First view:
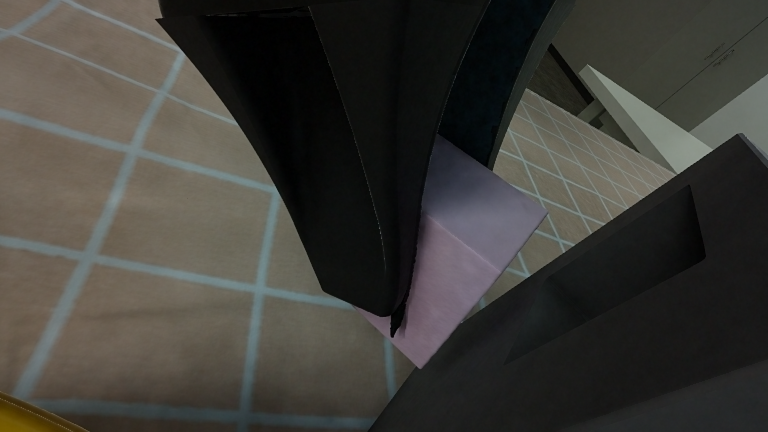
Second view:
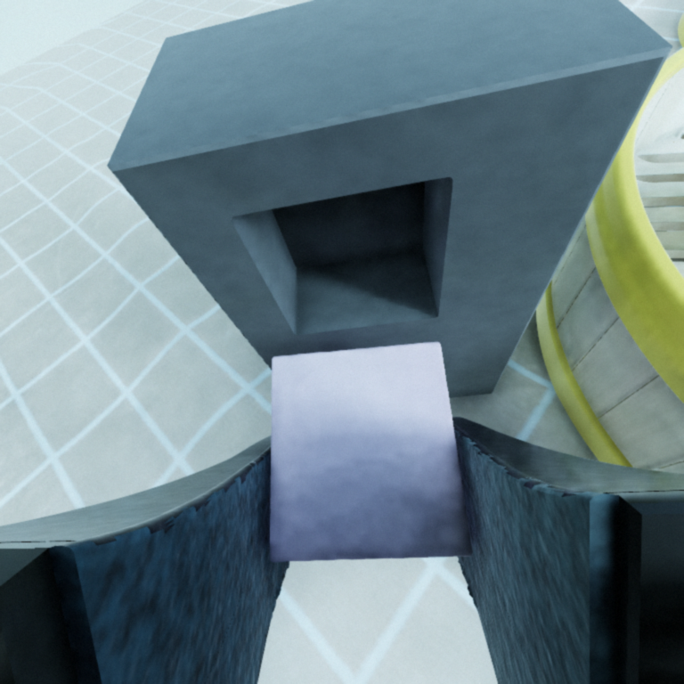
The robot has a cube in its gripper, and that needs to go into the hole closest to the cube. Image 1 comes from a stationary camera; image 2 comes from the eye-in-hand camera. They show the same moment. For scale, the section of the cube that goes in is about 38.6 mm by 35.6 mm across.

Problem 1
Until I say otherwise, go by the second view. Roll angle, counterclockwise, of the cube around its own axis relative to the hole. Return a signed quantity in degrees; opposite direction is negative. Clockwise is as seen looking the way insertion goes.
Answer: -2

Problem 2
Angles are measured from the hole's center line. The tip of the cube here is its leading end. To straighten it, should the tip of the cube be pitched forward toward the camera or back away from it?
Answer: The tip should be pitched back away from the camera.

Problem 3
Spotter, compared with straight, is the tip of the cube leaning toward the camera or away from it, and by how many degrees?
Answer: Toward the camera, 10°

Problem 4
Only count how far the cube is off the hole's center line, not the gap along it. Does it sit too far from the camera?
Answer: Yes.

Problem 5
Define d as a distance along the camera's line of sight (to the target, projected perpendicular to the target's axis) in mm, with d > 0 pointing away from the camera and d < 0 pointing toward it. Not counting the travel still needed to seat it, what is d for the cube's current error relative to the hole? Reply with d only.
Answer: 25.0

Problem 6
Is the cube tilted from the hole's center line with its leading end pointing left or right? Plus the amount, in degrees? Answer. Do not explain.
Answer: Right, 1°

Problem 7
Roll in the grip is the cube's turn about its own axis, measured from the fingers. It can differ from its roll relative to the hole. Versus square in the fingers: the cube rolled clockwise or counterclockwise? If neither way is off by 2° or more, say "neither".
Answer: neither

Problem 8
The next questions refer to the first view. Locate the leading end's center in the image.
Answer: (487, 290)

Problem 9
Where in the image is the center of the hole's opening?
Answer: (598, 272)

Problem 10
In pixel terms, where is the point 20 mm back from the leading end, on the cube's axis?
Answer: (426, 240)

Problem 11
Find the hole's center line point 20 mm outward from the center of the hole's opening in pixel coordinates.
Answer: (527, 202)

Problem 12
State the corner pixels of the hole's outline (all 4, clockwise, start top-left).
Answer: (544, 279), (689, 183), (707, 258), (502, 366)

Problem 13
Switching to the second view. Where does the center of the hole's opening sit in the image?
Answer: (354, 277)

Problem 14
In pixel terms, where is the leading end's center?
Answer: (360, 369)

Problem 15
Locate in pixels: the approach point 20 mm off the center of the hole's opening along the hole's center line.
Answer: (362, 361)

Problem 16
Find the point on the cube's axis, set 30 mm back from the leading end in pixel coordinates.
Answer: (369, 495)

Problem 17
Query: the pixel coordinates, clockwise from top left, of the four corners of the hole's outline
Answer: (228, 217), (453, 175), (438, 317), (295, 336)

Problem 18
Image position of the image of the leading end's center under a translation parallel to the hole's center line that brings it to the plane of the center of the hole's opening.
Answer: (358, 337)

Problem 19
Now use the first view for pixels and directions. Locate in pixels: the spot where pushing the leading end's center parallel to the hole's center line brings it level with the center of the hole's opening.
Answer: (514, 319)

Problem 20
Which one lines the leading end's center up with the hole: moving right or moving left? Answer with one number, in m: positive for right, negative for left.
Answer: 0.0204

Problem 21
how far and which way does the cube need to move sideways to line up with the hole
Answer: 20.4 mm right
